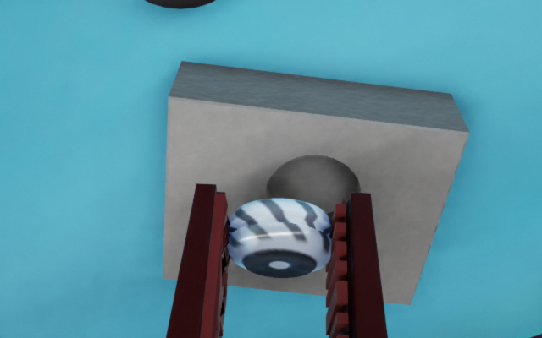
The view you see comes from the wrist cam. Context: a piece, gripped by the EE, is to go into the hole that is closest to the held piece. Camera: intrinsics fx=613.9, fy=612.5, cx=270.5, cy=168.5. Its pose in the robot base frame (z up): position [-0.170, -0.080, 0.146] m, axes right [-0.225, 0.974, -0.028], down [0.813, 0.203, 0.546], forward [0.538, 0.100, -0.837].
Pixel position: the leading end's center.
(281, 213)
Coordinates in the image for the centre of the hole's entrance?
(313, 195)
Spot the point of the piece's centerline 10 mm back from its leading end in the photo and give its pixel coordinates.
(279, 256)
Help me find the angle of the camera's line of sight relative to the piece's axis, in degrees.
64°
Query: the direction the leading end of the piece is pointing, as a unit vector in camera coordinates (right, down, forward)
[0.04, -0.86, 0.50]
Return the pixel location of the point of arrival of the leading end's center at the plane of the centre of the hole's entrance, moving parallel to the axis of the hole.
(282, 166)
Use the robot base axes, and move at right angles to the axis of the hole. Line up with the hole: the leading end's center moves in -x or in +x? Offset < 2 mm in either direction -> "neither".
+x
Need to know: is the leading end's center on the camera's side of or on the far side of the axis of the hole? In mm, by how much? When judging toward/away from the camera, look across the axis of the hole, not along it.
Camera's side, 9 mm
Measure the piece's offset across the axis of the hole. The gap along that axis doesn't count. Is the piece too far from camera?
No
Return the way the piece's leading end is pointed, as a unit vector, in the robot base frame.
[-0.44, -0.08, -0.89]
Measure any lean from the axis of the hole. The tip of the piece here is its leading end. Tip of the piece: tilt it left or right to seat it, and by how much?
Left by 2°
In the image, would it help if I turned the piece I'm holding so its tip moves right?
No
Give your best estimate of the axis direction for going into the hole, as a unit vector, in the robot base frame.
[0.00, 0.00, -1.00]
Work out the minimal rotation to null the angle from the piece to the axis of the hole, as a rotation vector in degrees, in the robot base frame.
[5, -26, 0]
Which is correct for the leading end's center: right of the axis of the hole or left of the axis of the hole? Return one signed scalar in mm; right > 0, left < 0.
-7
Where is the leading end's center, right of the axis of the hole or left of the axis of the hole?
Left
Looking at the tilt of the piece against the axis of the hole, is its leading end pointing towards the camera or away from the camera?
Towards
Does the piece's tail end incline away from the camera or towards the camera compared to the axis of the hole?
Away
